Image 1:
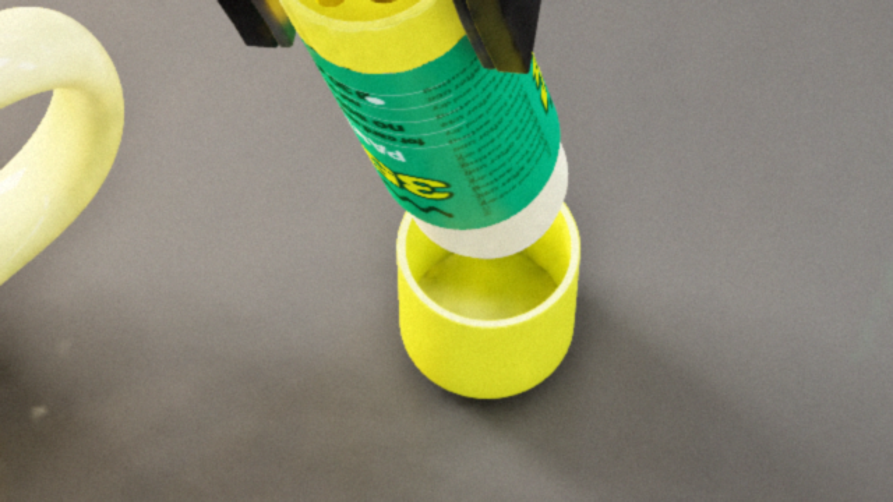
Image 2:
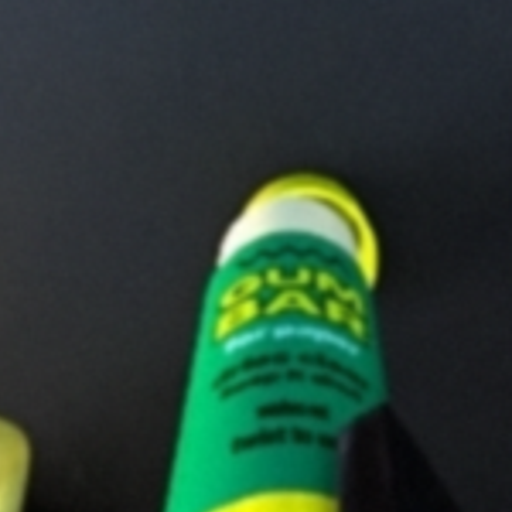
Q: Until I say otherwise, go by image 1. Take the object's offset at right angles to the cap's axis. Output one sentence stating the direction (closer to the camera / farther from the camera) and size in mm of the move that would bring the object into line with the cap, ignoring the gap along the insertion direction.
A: Move it 4.9 mm closer to the camera.
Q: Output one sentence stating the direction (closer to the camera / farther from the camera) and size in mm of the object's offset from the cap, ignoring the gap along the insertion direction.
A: The object is 4.9 mm farther from the camera.
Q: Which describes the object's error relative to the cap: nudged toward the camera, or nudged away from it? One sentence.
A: It's nudged away from the camera.
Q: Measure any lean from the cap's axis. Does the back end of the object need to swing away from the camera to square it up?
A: Yes
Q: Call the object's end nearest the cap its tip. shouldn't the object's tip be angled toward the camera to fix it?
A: yes
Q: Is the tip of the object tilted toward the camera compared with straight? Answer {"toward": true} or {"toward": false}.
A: {"toward": false}
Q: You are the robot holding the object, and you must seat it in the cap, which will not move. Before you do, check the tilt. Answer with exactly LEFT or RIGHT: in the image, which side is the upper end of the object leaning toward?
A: LEFT
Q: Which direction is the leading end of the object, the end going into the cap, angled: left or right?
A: right
